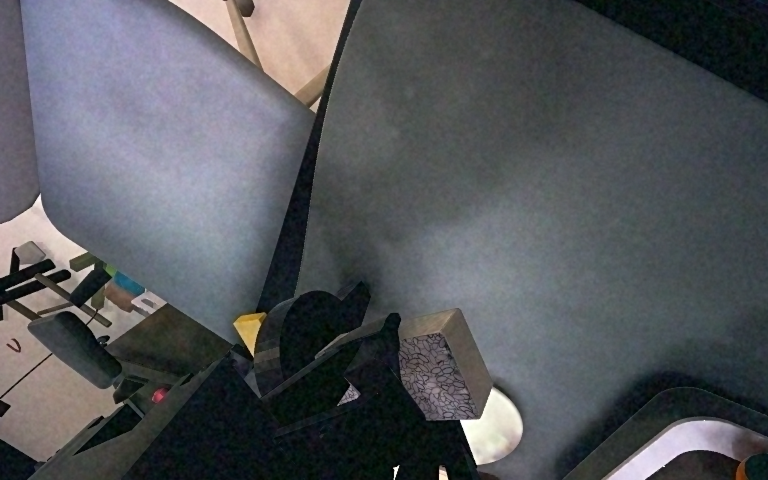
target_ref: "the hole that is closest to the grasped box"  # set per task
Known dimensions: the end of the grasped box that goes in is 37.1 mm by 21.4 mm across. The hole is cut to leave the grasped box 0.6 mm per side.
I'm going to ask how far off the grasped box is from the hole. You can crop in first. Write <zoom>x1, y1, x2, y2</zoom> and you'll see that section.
<zoom>240, 210, 510, 480</zoom>
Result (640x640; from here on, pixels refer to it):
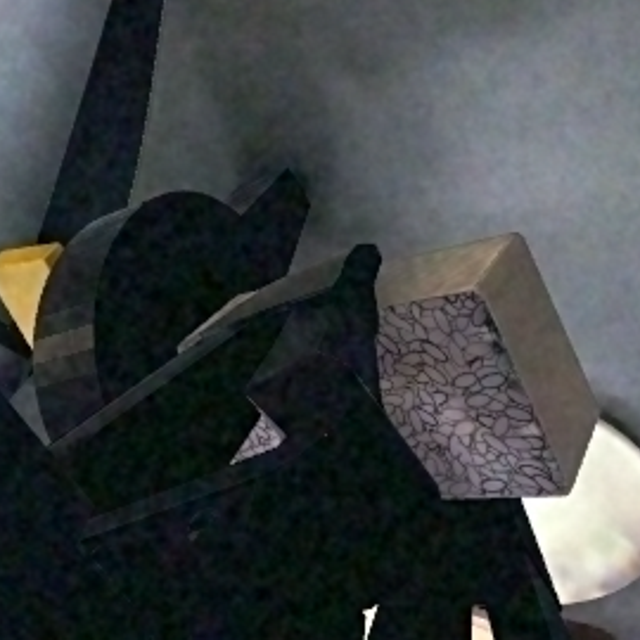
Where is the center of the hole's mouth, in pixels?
(214, 338)
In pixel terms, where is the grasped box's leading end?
(241, 395)
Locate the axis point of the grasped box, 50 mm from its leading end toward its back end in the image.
(430, 370)
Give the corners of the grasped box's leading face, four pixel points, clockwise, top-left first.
(172, 346), (235, 294), (302, 438), (247, 504)
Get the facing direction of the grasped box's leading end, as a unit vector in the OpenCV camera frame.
[-0.77, 0.31, 0.56]
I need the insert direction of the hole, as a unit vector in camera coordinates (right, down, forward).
[-0.83, 0.34, 0.44]
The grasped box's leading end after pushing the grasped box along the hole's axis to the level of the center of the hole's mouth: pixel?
(211, 401)
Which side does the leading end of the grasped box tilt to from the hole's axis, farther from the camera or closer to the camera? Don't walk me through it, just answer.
farther
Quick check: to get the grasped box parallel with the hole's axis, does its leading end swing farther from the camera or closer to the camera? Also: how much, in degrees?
closer, 7°
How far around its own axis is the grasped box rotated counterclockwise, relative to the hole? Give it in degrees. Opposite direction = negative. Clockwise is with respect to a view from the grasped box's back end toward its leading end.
-14
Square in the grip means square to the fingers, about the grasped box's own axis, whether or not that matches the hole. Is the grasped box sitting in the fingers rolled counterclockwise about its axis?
no
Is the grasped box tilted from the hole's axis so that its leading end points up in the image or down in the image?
up
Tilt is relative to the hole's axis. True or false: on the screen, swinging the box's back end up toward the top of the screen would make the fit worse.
False
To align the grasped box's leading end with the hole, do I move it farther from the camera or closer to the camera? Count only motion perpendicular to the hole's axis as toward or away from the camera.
farther
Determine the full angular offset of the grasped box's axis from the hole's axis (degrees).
8°
